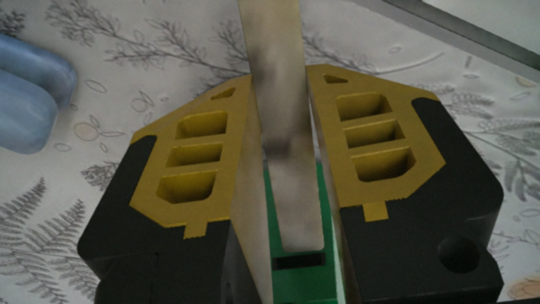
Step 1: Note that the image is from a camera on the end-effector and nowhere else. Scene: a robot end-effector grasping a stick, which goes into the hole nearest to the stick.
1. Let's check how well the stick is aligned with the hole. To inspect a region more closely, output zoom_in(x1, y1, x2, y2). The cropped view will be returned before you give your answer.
zoom_in(250, 100, 420, 270)
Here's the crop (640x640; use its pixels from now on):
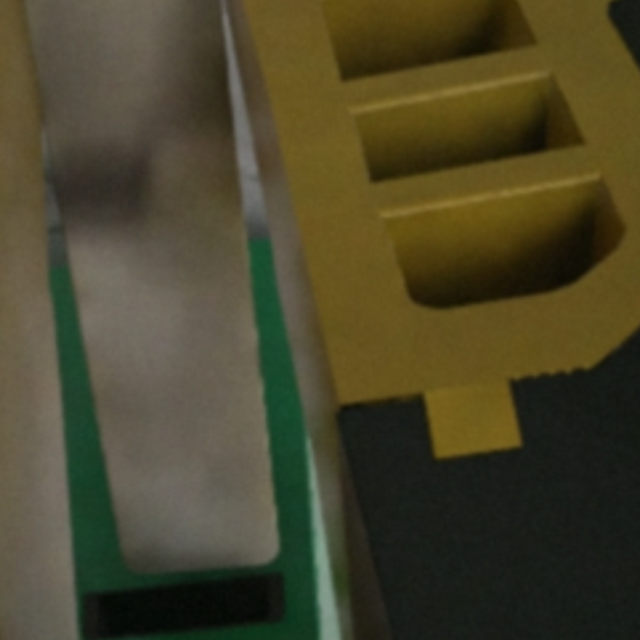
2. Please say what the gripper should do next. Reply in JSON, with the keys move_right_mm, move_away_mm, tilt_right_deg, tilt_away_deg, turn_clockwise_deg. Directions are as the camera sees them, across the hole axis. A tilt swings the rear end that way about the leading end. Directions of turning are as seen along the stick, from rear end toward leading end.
{"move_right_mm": -2.8, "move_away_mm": -1.9, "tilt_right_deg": -4, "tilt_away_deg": 1, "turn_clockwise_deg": 2}
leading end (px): [201, 558]
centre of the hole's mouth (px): [182, 607]
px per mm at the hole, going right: 11.2
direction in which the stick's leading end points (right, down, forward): [0.13, 0.73, 0.67]
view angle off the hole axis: 38 degrees
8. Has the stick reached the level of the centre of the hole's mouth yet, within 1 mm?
no
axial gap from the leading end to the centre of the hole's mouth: 0.36 cm
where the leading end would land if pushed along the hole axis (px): [208, 583]
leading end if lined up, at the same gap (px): [175, 582]
